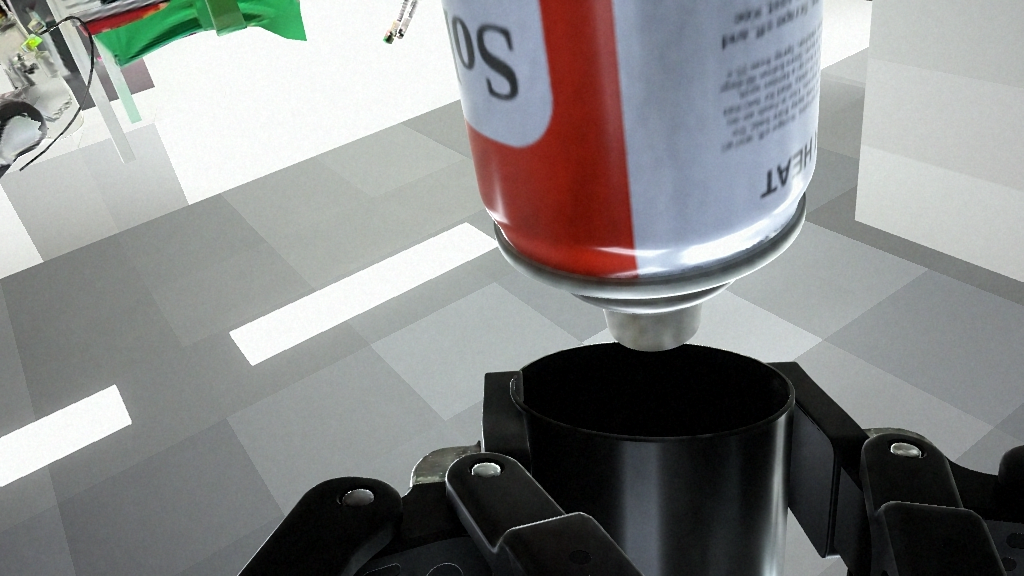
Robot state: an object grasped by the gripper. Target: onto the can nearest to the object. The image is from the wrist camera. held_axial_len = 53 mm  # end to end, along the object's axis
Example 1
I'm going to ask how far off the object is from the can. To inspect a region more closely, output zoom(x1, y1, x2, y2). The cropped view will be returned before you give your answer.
zoom(310, 106, 780, 576)
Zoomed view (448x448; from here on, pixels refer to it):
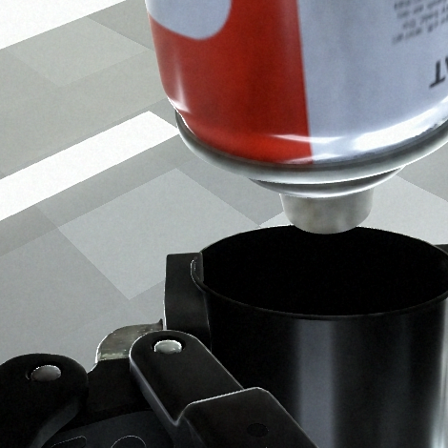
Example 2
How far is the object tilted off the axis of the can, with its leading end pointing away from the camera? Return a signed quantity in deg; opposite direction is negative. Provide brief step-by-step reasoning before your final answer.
Leading end at (322, 262)
30 mm back along its center line: (322, 398)
If it were straight, that would be at (331, 366)
The difference has a component of 38.5 px nearer to the camera
At about 3.66 px/mm, that's 38.5 / 3.66 = 10.5 mm
Its tail end leans asin(10.5 / 30) = 20° that way, so its leading end points further from the camera
Answer: 20
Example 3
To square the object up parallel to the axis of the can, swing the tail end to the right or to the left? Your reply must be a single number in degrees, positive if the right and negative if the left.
5
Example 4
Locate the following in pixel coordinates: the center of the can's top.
(328, 208)
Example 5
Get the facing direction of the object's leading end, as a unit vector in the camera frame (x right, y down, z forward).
[-0.03, -0.97, -0.23]
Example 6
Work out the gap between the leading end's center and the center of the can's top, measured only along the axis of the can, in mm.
13.0 mm
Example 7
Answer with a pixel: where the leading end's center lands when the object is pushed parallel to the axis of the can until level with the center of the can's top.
(318, 210)
